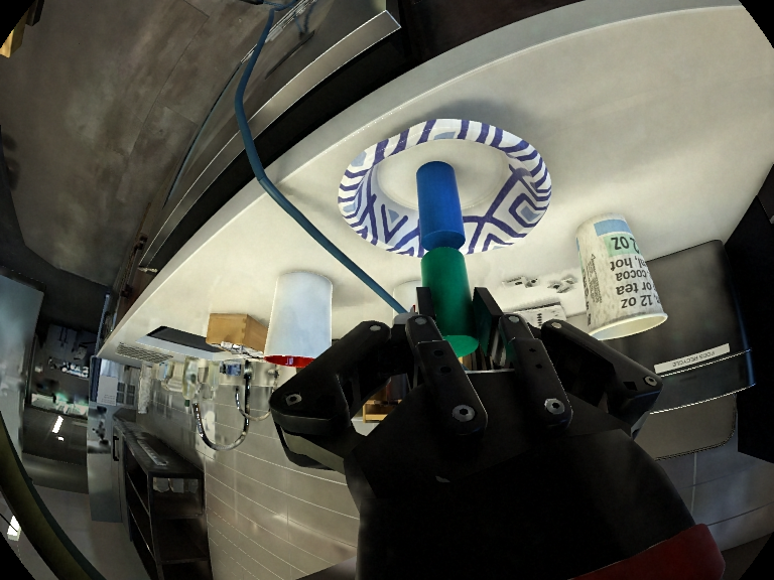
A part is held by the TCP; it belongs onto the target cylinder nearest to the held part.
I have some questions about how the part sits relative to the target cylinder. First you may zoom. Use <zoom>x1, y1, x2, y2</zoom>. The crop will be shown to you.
<zoom>330, 210, 520, 400</zoom>
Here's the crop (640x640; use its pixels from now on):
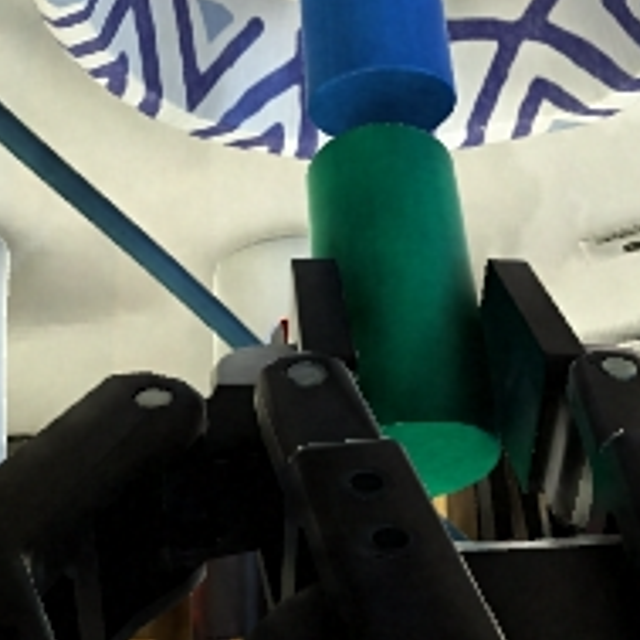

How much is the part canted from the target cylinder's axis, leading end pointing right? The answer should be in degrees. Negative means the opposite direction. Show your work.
Leading end at [379, 173]
50 mm back along its center line: [406, 406]
If it were straight, that would be at [397, 435]
The difference has a component of 10.6 px right
At about 5.97 px/mm, that's 10.6 / 5.97 = 1.8 mm
Its rear end leans asin(1.8 / 50) = 2° that way, so its leading end points left
Answer: -2

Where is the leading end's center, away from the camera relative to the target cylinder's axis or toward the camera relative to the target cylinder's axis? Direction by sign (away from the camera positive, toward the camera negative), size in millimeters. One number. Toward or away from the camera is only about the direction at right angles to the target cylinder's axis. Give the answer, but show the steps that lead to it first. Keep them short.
Leading end at [379, 173], target cylinder at [382, 110]
Gap along the axis ≈ 12.5 mm
Pushed straight on, it lands at [374, 115]
Its miss has a component of 4.6 px away from the camera
Scale that way ≈ 2.57 px/mm
Offset = 4.6 / 2.57 = 1.8 mm
Answer: +1.8

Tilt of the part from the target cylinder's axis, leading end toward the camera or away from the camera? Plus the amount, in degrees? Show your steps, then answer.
If it were straight, the part would be seen about 64° from end-on
It's seen about 48° from end-on
Its rear end leans 64 - 48 = 16° toward the camera, so its leading end points away from the camera
Answer: Away, 16°

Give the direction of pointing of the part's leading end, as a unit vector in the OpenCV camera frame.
[0.02, -0.80, 0.60]

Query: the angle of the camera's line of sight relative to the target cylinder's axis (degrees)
60°

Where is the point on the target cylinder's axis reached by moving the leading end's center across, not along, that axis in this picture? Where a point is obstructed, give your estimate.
[387, 168]

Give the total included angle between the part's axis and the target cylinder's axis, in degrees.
15°
